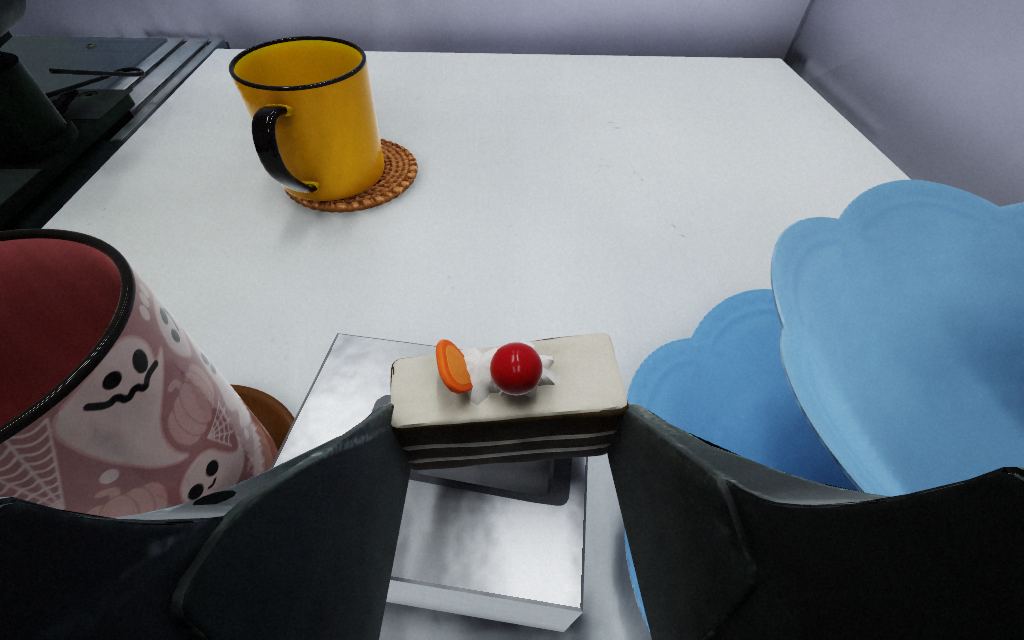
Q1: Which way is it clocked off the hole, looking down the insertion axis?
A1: Counterclockwise

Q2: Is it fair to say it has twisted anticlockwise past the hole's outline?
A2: Yes

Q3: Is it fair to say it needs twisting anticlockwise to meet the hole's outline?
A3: No

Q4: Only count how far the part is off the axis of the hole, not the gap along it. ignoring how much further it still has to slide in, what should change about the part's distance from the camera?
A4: make it farther

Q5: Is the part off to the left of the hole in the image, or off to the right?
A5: It's off to the right.

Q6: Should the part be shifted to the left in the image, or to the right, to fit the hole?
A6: It should be shifted to the left.

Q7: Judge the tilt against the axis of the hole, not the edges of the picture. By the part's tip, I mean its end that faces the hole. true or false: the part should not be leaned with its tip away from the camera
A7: true
